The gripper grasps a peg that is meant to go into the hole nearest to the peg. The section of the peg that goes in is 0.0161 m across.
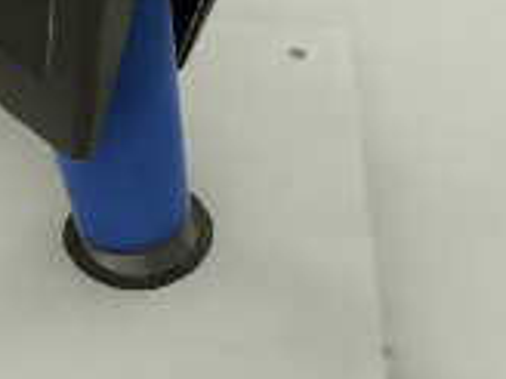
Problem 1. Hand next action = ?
Tilt the peg's back end 8° right and 6° toward the camera, pivoting on its leading end. Shift the peg 0.8 mm right and 1.5 mm away from the camera. Then slide it straight in.
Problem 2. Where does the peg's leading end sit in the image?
(133, 215)
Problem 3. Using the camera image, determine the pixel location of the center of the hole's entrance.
(138, 228)
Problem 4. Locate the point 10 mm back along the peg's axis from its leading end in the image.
(121, 158)
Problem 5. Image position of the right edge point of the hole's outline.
(197, 227)
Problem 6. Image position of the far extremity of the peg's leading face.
(133, 177)
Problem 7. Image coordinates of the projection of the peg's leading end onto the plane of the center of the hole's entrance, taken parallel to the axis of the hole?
(133, 236)
